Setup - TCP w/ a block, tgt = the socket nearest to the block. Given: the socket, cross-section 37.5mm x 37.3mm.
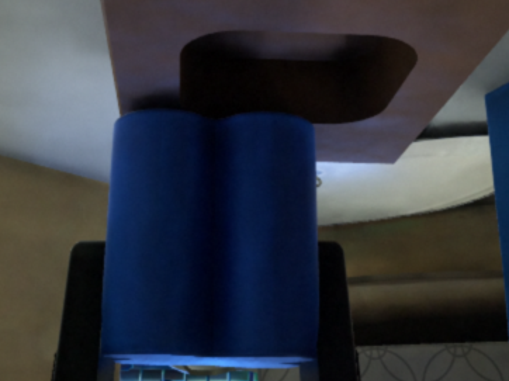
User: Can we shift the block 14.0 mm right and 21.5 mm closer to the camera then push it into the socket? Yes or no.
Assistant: Yes. It's already straight, so go ahead.
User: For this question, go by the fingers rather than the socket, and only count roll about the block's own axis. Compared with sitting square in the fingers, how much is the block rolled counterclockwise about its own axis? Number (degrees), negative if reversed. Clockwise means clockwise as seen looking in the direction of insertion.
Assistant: -1
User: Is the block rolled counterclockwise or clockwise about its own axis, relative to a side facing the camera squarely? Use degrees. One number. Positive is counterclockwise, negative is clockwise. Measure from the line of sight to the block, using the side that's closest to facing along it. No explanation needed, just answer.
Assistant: -3
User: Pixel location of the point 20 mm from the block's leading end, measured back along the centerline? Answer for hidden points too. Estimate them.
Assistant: (211, 246)
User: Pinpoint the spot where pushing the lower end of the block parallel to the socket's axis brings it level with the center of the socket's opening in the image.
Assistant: (212, 127)
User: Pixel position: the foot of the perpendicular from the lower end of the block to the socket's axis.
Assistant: (291, 100)
